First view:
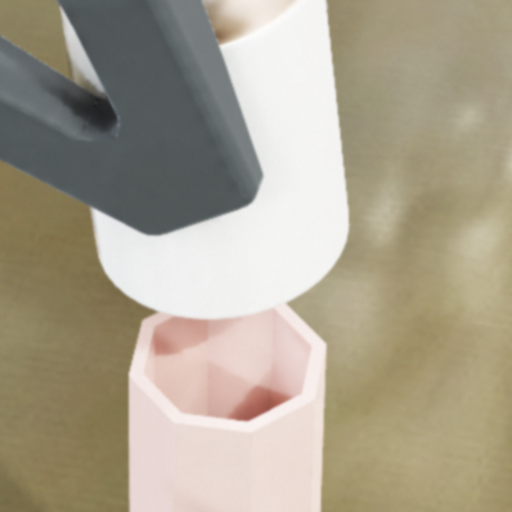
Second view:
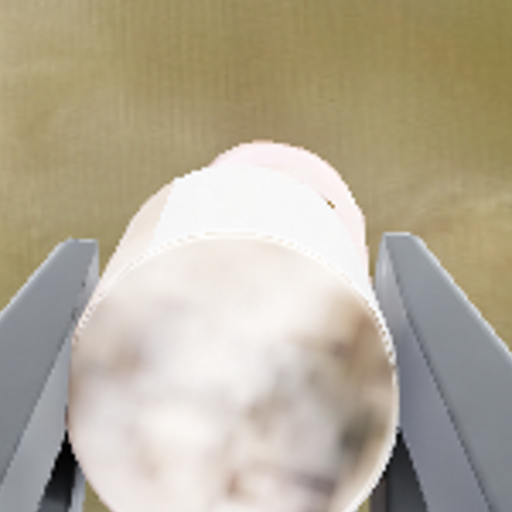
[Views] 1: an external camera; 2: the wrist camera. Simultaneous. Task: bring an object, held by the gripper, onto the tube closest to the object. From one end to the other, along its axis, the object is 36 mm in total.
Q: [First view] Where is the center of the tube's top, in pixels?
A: [228, 359]
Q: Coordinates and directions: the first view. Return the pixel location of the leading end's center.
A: [223, 235]
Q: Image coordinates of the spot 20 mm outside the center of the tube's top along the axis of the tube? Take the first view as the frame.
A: [230, 222]
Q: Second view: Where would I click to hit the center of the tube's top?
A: [282, 255]
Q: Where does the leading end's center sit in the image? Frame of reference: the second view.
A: [237, 286]
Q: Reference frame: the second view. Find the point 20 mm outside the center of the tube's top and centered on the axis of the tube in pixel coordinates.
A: [291, 274]
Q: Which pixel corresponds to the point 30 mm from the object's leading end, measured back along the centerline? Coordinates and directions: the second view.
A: [232, 375]
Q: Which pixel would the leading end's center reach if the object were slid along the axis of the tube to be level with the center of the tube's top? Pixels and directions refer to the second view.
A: [236, 273]
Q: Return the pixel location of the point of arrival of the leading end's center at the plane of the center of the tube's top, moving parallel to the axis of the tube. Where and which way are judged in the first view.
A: [222, 320]
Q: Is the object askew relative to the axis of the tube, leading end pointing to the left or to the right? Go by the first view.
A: right
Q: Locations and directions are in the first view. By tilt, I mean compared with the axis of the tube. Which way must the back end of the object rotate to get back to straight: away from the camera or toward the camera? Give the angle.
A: Toward the camera, 3°
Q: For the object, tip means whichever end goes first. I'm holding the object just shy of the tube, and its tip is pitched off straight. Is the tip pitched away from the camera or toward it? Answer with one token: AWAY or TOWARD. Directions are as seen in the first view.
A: TOWARD
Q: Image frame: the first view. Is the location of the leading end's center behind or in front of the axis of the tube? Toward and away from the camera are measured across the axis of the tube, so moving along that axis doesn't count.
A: behind
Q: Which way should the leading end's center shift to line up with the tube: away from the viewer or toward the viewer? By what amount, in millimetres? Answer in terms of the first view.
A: toward, 5.7 mm
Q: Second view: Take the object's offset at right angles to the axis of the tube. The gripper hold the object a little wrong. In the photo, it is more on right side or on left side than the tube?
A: Left side
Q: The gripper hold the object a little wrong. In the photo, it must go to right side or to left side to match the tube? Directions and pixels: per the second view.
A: Right side
